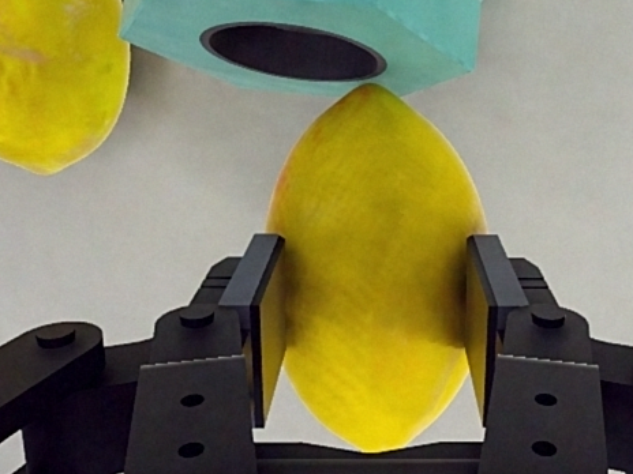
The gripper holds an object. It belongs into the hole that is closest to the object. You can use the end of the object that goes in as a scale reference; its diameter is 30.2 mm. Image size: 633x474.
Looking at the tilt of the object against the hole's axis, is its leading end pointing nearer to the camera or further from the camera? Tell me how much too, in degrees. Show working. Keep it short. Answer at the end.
If it were straight, the object would be seen about 75° from end-on
It's seen about 84° from end-on
Its tail end leans 84 - 75 = 9° further from the camera, so its leading end points nearer to the camera
Answer: 9° nearer

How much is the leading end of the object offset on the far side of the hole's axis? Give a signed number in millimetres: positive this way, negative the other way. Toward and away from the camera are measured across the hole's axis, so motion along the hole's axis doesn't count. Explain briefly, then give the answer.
Leading end at (369, 82), hole at (294, 55)
Gap along the axis ≈ 3.3 mm
Pushed straight in, it lands at (371, 68)
Its miss has a component of 2.7 px further from the camera
Scale that way ≈ 1.34 px/mm
Offset = 2.7 / 1.34 = 2.0 mm
Answer: +2.0

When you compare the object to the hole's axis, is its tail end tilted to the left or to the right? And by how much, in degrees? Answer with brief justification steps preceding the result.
Leading end at (369, 82)
50 mm back along its center line: (377, 312)
If it were straight, that would be at (343, 315)
The difference has a component of 35.7 px to the right
At about 4.7 px/mm, that's 35.7 / 4.7 = 7.6 mm
Its tail end leans asin(7.6 / 50) = 9° that way, so its leading end points to the left
Answer: 9° right
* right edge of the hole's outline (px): (378, 66)
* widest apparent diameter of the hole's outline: 172 px
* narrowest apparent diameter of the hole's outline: 49 px
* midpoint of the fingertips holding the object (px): (376, 289)
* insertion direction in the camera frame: [0.10, -0.98, 0.16]
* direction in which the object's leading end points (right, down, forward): [-0.03, -1.00, -0.02]
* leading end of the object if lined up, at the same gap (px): (293, 70)
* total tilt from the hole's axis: 13°
